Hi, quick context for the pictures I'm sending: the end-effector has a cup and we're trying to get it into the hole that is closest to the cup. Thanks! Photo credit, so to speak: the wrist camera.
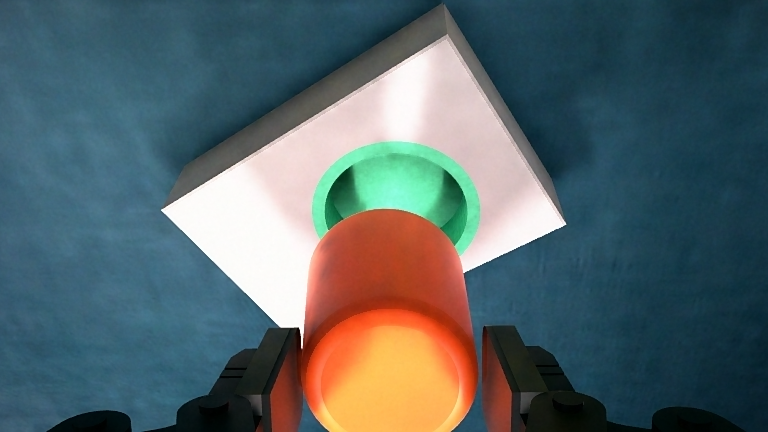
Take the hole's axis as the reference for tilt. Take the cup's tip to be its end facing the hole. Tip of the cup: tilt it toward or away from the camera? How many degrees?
Toward, 15°
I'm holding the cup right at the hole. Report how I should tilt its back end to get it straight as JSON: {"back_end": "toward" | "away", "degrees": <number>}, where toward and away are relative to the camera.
{"back_end": "away", "degrees": 15}
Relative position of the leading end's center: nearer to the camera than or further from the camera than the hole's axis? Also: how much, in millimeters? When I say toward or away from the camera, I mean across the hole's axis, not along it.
further, 4.0 mm
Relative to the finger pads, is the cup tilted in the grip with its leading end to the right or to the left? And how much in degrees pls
0 degrees
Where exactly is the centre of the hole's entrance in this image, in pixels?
[395, 215]
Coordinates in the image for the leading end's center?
[385, 281]
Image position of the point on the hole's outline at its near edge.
[398, 153]
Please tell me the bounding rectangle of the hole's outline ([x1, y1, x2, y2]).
[324, 153, 467, 270]
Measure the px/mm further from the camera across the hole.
2.5
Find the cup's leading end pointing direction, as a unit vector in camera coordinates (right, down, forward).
[0.01, -0.34, 0.94]
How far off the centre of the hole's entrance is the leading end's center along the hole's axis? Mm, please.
28.3 mm
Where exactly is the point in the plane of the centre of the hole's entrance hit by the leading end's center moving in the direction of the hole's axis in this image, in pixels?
[387, 225]
